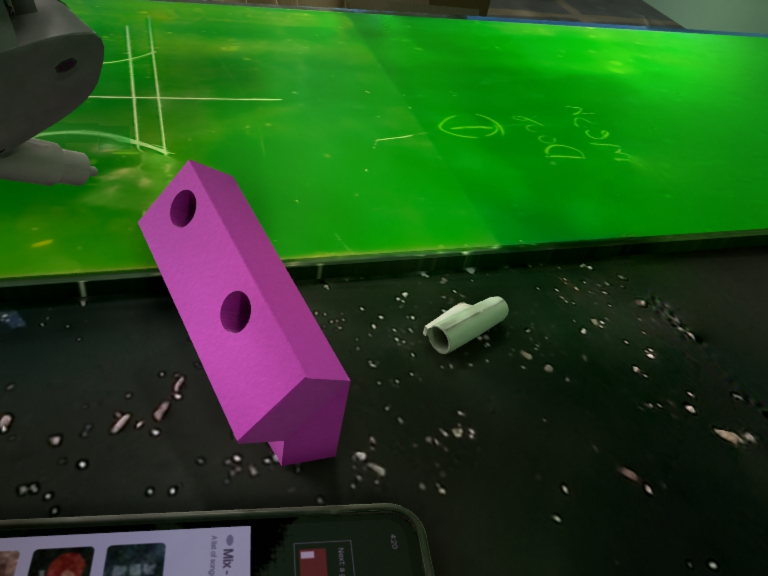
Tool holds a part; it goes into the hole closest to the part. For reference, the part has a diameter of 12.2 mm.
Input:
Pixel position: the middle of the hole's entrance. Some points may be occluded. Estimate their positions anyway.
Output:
(183,208)

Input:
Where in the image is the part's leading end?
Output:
(97,172)

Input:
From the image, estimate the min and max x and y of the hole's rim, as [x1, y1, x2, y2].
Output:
[170, 189, 196, 227]

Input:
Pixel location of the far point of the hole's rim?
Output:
(171,204)

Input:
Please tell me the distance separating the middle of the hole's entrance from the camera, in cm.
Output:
23.5 cm

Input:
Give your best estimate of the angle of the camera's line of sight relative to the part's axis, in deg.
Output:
52.3

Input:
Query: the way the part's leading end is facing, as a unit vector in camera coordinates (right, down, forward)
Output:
[0.47, -0.01, 0.88]

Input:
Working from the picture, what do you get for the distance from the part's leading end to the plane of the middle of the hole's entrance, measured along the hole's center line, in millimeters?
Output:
32

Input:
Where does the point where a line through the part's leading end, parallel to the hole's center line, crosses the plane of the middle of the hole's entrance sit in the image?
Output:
(182,199)

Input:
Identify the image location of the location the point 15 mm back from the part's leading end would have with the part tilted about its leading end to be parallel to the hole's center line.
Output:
(49,156)

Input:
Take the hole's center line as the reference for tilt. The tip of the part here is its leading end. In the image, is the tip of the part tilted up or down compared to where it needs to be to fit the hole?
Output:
up

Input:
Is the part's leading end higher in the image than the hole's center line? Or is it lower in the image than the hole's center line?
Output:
Higher

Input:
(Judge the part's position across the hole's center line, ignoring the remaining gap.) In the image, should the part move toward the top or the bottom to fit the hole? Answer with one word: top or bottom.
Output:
bottom

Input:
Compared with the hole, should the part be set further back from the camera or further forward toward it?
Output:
Further forward

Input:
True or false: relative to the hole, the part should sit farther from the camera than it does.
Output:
False

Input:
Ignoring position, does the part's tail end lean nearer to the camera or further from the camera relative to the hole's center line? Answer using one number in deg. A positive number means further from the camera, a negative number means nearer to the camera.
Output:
-7.4

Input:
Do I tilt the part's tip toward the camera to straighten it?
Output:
Yes.

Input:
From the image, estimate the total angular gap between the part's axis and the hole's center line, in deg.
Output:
10.4
